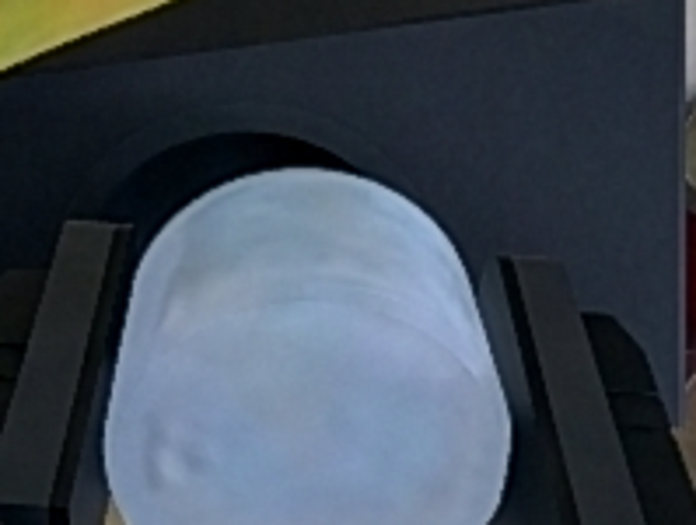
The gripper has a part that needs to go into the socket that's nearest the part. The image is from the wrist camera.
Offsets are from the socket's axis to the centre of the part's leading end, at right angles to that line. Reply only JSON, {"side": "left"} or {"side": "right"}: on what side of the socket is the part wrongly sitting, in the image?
{"side": "right"}

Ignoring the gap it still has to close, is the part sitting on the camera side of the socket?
Yes

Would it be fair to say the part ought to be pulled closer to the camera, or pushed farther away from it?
pushed

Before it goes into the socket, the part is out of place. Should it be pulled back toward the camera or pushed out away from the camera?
Pushed out
